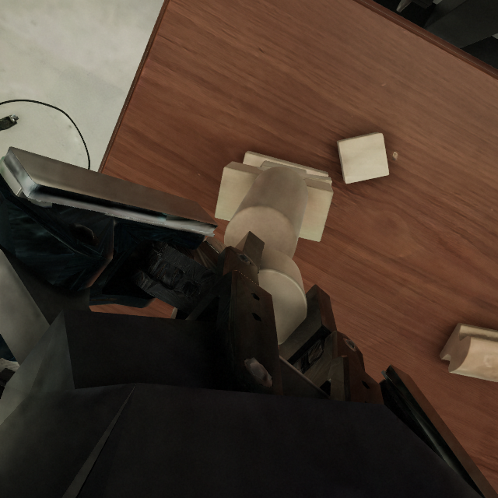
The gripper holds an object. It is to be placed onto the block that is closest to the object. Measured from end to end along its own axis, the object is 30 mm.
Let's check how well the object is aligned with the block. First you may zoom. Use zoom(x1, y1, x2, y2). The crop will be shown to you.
zoom(130, 120, 370, 360)
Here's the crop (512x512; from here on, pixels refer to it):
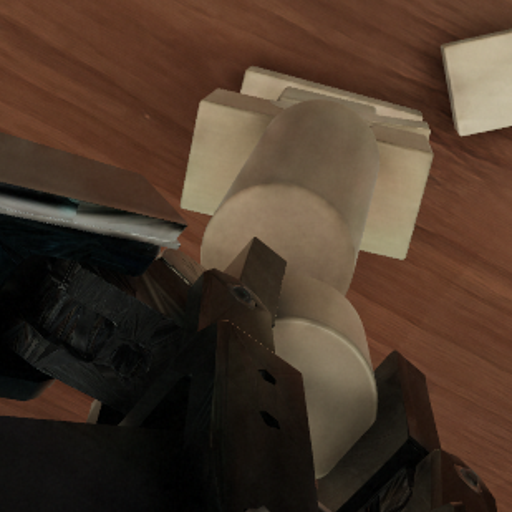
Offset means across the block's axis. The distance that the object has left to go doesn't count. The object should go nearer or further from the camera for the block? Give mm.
Nearer, 11.9 mm.
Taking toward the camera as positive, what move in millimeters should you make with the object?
11.9 mm
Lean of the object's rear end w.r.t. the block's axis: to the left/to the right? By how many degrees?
3 degrees right
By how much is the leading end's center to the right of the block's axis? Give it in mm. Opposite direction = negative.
6.8
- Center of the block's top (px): (276, 259)
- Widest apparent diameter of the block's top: 156 px
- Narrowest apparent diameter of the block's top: 149 px
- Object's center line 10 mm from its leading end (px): (290, 362)
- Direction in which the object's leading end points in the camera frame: [0.05, -0.23, 0.97]
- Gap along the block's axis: 13.8 mm
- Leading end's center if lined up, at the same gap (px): (270, 280)
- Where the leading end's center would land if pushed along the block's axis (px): (295, 321)
